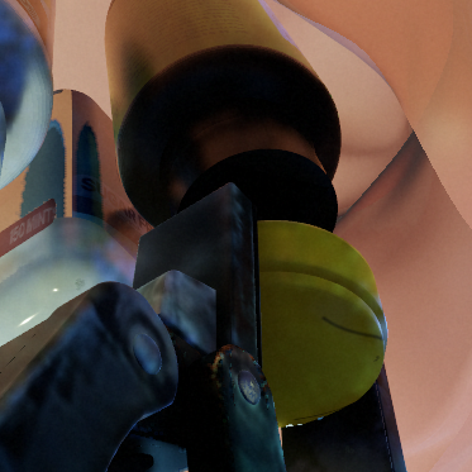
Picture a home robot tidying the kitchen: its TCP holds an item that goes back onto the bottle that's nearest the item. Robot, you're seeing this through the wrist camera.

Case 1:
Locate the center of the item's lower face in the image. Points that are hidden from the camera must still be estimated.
(270, 301)
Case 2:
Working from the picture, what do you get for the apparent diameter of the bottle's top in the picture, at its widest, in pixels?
167 px
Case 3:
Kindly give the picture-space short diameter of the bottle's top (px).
134 px
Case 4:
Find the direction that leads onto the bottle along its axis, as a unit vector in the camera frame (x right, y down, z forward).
[-0.23, -0.53, 0.82]
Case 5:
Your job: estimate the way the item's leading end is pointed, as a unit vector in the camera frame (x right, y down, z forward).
[-0.03, -0.62, 0.79]
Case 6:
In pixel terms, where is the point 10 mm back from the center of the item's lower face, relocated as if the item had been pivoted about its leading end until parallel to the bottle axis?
(283, 337)
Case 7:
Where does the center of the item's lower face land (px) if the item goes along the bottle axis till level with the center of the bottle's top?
(260, 271)
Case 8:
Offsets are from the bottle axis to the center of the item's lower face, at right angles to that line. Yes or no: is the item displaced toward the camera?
No
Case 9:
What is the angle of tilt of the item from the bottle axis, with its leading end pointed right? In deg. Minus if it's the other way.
12
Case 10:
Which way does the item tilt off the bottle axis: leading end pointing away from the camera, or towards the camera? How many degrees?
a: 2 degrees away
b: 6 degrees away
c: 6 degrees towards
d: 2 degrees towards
d
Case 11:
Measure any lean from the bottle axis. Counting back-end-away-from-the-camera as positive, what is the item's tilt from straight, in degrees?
2 degrees
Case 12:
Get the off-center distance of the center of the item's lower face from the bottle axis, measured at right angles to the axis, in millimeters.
12.1 mm
